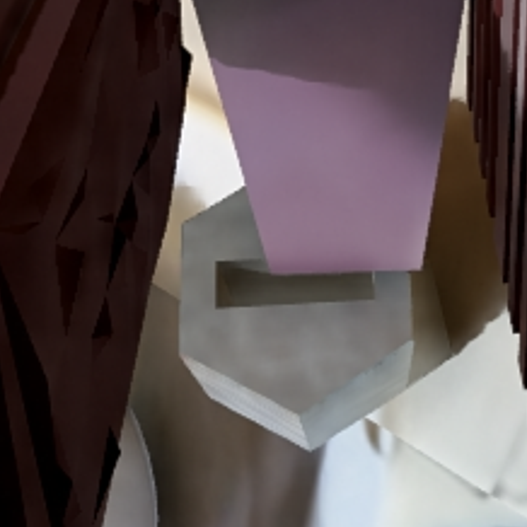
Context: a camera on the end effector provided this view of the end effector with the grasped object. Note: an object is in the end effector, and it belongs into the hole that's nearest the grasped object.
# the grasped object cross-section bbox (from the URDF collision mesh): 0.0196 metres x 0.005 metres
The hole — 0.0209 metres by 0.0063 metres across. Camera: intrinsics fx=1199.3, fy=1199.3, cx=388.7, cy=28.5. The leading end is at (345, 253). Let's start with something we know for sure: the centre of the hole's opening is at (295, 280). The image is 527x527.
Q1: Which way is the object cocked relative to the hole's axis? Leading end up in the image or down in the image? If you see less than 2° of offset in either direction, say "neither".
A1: neither
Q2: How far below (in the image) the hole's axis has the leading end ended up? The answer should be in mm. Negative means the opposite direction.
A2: -3
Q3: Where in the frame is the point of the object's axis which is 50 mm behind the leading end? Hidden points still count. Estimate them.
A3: (337, 112)
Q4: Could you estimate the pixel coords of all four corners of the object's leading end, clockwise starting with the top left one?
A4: (271, 236), (419, 232), (421, 269), (270, 274)
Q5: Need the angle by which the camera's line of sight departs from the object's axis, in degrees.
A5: 15°
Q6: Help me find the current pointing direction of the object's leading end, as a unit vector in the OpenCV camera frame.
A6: [-0.02, 0.43, 0.90]
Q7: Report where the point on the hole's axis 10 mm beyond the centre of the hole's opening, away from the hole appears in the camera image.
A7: (290, 260)
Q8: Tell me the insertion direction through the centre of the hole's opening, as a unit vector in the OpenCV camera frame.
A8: [-0.01, 0.44, 0.90]
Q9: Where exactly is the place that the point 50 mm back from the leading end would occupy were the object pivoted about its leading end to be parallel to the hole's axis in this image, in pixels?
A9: (336, 108)
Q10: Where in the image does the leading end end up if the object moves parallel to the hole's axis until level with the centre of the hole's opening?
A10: (346, 259)
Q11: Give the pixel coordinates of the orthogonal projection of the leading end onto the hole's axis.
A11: (293, 274)
